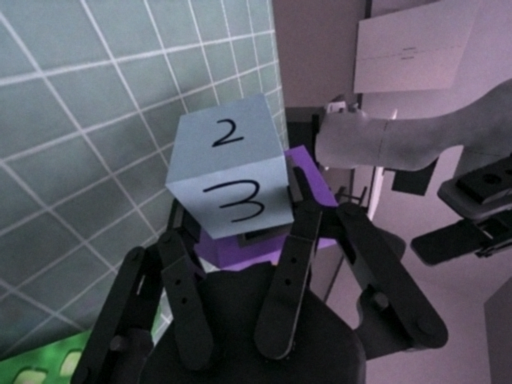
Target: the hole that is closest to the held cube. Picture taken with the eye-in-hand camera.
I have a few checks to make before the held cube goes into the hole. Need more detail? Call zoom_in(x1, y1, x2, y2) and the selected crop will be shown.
zoom_in(140, 110, 360, 330)
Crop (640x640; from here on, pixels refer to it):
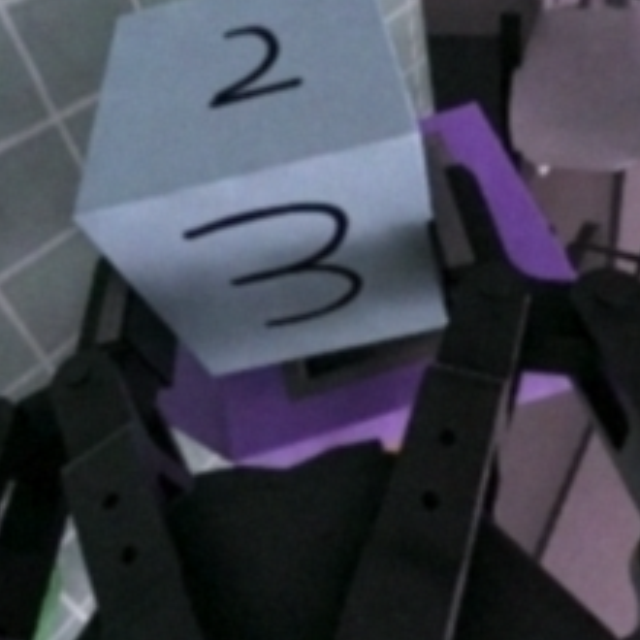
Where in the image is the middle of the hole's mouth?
[372, 251]
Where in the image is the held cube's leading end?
[315, 250]
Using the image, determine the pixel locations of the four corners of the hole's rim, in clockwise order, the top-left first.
[259, 200], [431, 144], [512, 312], [301, 380]
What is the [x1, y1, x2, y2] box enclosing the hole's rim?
[259, 144, 512, 380]
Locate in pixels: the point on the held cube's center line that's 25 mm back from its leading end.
[293, 196]
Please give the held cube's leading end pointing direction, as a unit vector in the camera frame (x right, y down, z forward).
[0.21, 0.60, 0.77]
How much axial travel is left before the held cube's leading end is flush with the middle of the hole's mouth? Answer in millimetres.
22 mm
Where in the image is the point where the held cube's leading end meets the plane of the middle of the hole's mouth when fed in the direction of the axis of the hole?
[329, 283]
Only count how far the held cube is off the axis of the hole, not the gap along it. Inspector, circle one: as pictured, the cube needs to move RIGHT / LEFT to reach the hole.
Right
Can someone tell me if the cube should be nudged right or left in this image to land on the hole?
It should be nudged right.
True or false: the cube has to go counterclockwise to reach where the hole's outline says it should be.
True.
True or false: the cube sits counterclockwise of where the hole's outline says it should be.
False.
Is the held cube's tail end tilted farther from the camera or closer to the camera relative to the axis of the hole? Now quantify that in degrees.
6° farther
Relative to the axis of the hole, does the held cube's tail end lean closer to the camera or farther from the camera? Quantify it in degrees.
6° farther
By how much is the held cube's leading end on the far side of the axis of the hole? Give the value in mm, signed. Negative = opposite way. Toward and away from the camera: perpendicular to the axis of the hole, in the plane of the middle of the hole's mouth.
-6
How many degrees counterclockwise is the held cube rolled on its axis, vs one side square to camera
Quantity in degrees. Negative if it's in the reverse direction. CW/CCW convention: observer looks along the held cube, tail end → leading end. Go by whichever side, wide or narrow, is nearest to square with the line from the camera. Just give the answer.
-12
